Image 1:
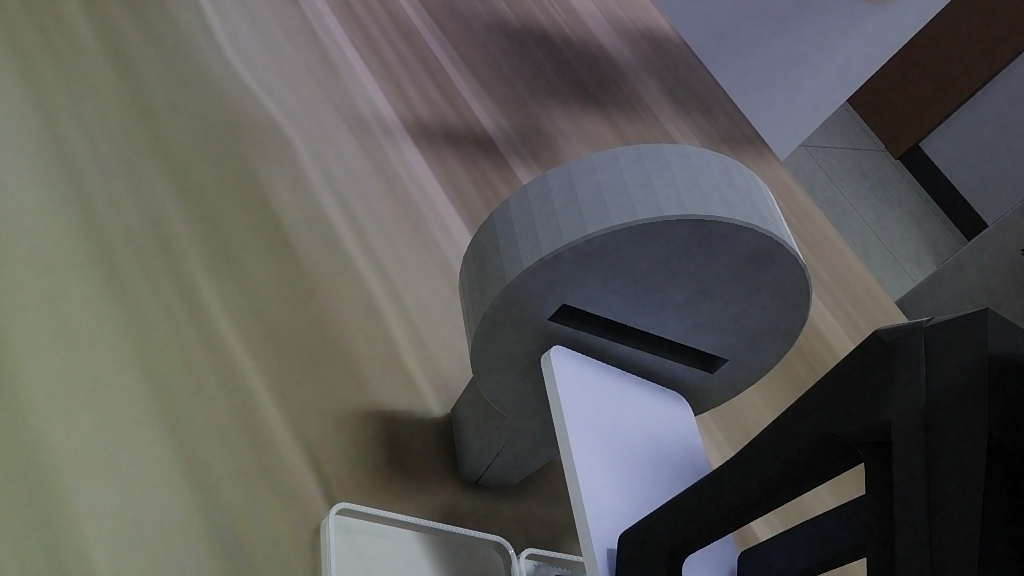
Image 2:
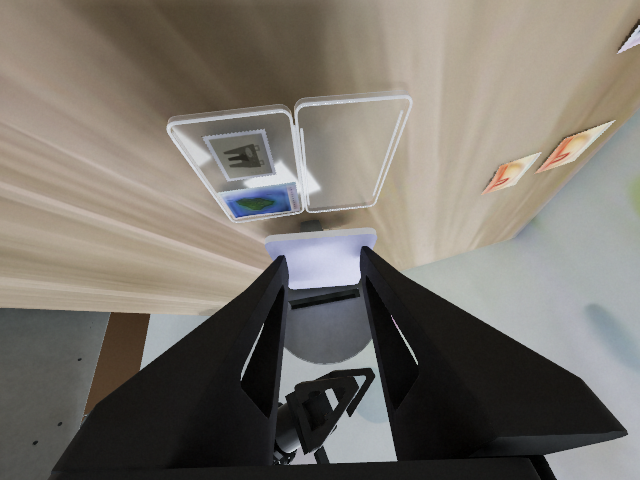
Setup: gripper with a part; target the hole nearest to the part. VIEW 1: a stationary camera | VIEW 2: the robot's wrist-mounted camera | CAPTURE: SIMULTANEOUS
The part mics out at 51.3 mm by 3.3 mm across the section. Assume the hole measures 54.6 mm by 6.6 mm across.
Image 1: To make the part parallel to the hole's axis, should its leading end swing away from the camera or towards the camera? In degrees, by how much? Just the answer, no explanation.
away, 2.2 degrees
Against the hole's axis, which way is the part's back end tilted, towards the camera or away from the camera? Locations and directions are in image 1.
away
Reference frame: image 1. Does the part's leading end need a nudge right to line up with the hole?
yes
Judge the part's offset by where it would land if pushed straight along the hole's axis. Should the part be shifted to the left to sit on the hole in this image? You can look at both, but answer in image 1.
No
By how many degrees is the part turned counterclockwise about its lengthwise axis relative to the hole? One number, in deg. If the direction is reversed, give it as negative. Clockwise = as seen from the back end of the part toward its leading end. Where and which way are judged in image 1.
-6.3
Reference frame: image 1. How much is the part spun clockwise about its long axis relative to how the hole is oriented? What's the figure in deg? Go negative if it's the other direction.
6.3
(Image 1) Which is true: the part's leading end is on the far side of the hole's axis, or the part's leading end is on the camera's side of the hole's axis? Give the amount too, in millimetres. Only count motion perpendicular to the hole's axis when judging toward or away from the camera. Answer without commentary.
far side, 5.2 mm
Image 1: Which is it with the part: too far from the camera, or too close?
Too far from the camera, 5.2 mm.
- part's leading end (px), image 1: (616, 373)
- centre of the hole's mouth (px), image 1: (642, 341)
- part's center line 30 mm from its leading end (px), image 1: (646, 480)
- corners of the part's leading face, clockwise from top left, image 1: (542, 349), (551, 342), (684, 395), (674, 401)
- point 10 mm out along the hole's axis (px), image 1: (652, 373)
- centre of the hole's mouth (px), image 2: (324, 299)
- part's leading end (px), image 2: (323, 284)
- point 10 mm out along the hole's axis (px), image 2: (324, 296)
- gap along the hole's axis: 3.6 mm
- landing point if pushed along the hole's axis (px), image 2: (323, 286)
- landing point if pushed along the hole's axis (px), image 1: (613, 362)
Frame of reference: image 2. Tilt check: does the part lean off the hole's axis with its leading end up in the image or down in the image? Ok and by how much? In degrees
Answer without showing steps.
down, 1.5 degrees
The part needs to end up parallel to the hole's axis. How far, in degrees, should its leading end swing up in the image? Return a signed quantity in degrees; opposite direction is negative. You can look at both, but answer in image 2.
1.5
